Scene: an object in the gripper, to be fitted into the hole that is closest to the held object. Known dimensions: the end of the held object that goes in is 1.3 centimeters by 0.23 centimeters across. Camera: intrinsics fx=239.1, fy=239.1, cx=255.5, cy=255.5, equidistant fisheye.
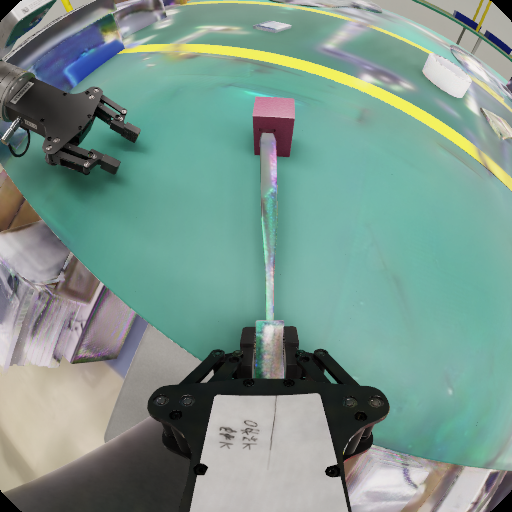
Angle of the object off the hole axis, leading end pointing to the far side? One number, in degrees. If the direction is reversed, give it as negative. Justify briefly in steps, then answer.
If it were straight, the object would be seen about 42° from end-on
It's seen about 47° from end-on
Its rear end leans 47 - 42 = 5° to the far side, so its leading end points to the near side
=> -5
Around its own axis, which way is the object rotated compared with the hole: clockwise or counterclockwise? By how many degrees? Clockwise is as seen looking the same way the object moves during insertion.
7° clockwise
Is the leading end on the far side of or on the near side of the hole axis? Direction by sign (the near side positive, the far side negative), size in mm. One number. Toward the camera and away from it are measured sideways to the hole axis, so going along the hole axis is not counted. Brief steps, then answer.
Leading end at [267, 133], hole at [266, 130]
Gap along the axis ≈ 6.7 mm
Pushed straight in, it lands at [268, 128]
Its miss has a component of 1.9 px to the near side
Scale that way ≈ 0.86 px/mm
Offset = 1.9 / 0.86 = 2.2 mm
=> 2.2
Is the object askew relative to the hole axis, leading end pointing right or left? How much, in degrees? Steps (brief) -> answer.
Leading end at [267, 133]
50 mm back along its center line: [268, 184]
If it were straight, that would be at [263, 181]
The difference has a component of 5.6 px right
At about 1.42 px/mm, that's 5.6 / 1.42 = 3.9 mm
Its rear end leans asin(3.9 / 50) = 4° that way, so its leading end points left
=> 4° left
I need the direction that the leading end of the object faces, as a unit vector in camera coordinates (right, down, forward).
[0.01, -0.97, 0.24]
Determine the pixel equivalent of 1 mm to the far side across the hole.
0.9
